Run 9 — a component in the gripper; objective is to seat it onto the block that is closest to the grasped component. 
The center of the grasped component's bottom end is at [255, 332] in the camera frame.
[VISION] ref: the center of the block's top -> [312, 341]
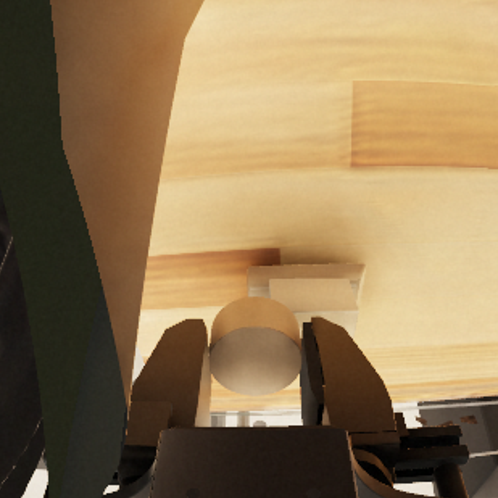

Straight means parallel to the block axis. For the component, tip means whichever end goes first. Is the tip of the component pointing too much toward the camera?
No
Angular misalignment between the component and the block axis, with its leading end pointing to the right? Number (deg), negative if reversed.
-1
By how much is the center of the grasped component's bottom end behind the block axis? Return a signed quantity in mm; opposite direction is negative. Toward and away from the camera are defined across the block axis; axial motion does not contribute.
-16.9
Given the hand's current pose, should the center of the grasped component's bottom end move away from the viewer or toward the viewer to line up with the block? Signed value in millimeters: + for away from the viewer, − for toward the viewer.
16.9
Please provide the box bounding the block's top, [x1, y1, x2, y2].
[269, 311, 360, 367]
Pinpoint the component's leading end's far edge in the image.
[258, 364]
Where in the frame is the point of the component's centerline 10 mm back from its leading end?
[255, 353]
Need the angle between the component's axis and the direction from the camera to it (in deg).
39
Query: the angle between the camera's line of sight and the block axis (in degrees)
51
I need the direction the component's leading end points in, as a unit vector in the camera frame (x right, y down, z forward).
[0.05, -0.62, 0.78]
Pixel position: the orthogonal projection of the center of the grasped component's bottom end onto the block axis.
[314, 362]
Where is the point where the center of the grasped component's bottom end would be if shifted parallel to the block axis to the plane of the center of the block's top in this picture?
[255, 309]
